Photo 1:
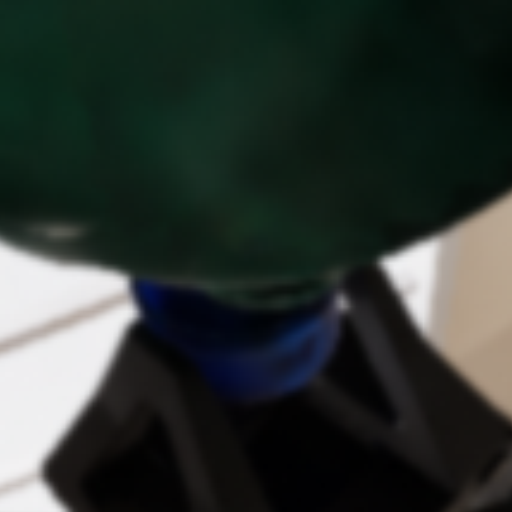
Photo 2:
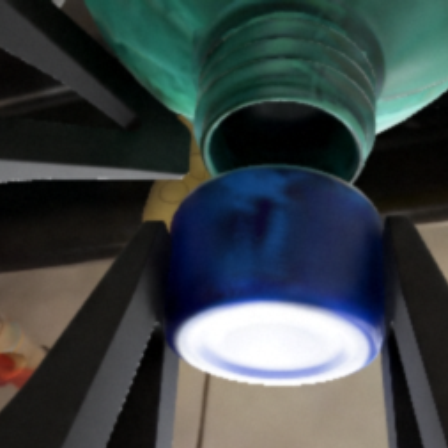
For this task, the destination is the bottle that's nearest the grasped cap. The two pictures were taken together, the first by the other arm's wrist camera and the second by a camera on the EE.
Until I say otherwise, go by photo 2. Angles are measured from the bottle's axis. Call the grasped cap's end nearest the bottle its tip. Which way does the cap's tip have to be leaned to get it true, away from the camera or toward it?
Toward
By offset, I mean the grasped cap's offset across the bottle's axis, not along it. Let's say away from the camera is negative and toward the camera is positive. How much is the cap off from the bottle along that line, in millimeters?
-7.4 mm
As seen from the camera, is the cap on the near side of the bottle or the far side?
far
